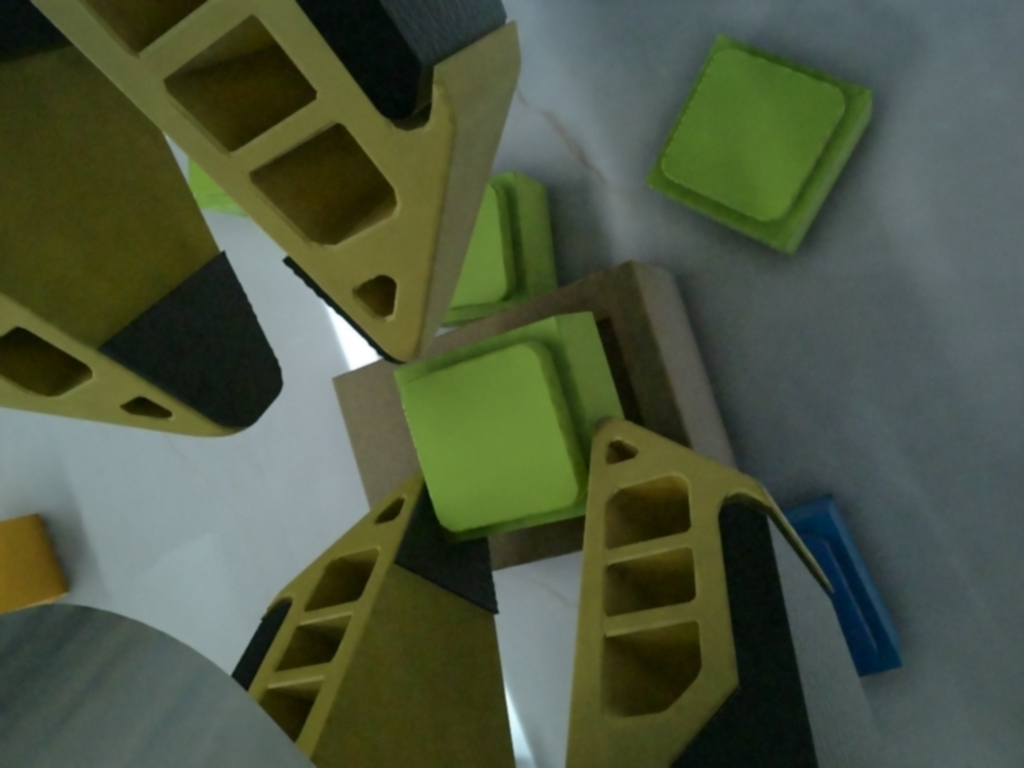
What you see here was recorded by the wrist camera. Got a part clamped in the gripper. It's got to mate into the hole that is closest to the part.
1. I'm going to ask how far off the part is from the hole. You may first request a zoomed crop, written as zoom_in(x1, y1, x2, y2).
zoom_in(420, 280, 770, 630)
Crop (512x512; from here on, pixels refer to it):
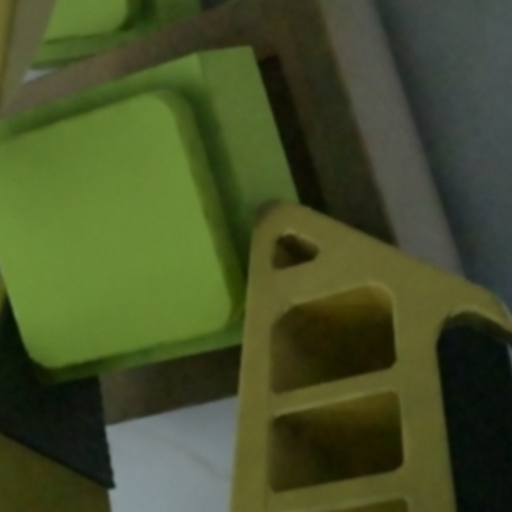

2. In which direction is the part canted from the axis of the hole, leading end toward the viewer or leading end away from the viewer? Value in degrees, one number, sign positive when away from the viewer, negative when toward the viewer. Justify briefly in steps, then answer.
If it were straight, the part would be seen about 24° from end-on
It's seen about 23° from end-on
Its tail end leans 24 - 23 = 1° toward the viewer, so its leading end points away from the viewer
Answer: 1

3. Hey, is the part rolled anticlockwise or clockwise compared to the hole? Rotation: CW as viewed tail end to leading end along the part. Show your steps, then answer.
Across its leading end, its midline runs from [138, 82] to [211, 318]
Matched to the hole, that would run from [135, 84] to [215, 317]
So it's rolled about 2° clockwise
Answer: Clockwise

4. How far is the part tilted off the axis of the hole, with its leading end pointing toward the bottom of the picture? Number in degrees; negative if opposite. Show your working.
Leading end at [175, 200]
20 mm back along its center line: [110, 230]
If it were straight, that would be at [106, 218]
The difference has a component of 12.3 px toward the bottom of the picture
At about 8.9 px/mm, that's 12.3 / 8.9 = 1.4 mm
Its tail end leans asin(1.4 / 20) = 4° that way, so its leading end points toward the top of the picture
Answer: -4

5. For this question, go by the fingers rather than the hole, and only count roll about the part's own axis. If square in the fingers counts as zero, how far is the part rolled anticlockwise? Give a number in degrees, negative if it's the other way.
-1
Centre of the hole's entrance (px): [202, 193]
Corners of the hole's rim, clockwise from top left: [69, 118], [274, 41], [350, 277], [135, 334]
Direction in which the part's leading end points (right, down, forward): [0.40, -0.13, 0.91]
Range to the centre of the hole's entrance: 15.2 cm
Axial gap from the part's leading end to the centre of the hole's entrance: 10.0 mm
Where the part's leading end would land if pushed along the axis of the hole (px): [203, 193]
